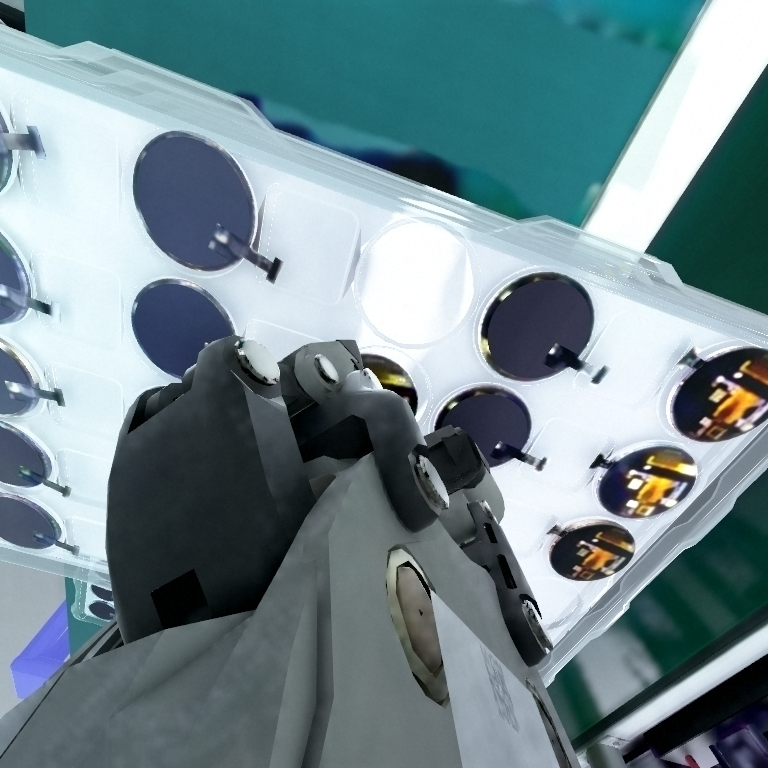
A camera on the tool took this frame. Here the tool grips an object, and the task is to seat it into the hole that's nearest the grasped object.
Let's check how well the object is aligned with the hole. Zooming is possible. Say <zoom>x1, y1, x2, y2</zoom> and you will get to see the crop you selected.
<zoom>230, 270, 480, 520</zoom>
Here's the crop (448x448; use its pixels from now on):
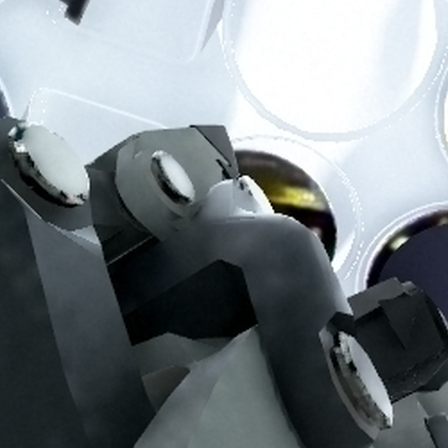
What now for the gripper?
Swing the object's back end 3.3 degrees left, pivoting on its leading end. Shift the object 4.9 mm right. Then slide it straight in.
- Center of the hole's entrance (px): x=264, y=230
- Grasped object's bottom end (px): x=243, y=235
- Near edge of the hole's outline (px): x=283, y=139
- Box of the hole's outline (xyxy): [170, 137, 359, 310]
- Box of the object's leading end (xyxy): [150, 145, 336, 314]
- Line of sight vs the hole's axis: 25.2 degrees
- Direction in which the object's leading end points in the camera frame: [-0.01, -0.37, 0.93]
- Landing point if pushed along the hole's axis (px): x=245, y=225
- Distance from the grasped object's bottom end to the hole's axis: 4.9 mm
